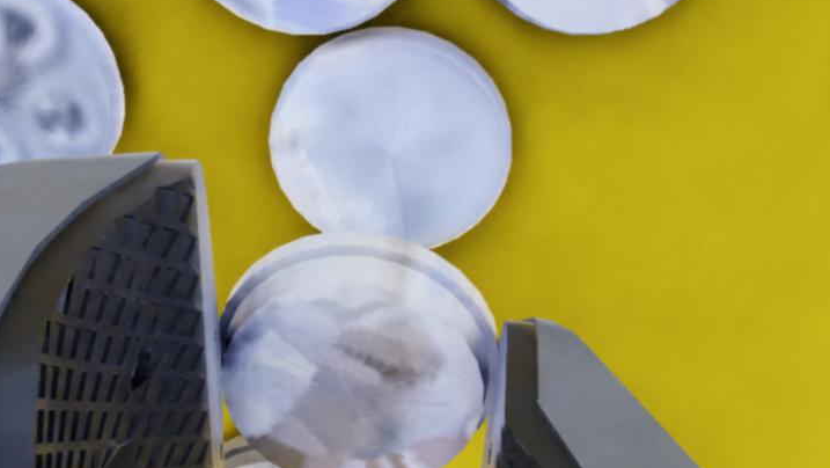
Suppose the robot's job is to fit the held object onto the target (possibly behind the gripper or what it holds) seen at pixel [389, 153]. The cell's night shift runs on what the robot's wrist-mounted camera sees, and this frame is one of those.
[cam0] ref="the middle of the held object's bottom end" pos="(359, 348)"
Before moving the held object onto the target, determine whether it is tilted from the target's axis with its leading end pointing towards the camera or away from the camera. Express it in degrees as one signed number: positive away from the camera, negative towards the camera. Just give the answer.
1

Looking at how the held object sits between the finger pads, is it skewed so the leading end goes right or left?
right

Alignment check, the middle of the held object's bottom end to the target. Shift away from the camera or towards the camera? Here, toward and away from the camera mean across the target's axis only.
towards

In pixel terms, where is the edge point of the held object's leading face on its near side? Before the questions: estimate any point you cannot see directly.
(379, 229)

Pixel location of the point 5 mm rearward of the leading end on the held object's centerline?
(353, 382)

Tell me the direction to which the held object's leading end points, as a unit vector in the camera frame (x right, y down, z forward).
[0.07, -0.51, 0.86]

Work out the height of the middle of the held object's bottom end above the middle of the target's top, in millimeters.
22

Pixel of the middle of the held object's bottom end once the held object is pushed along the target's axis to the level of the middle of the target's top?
(380, 225)

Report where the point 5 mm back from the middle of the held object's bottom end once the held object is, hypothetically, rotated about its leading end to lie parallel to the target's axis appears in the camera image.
(353, 383)
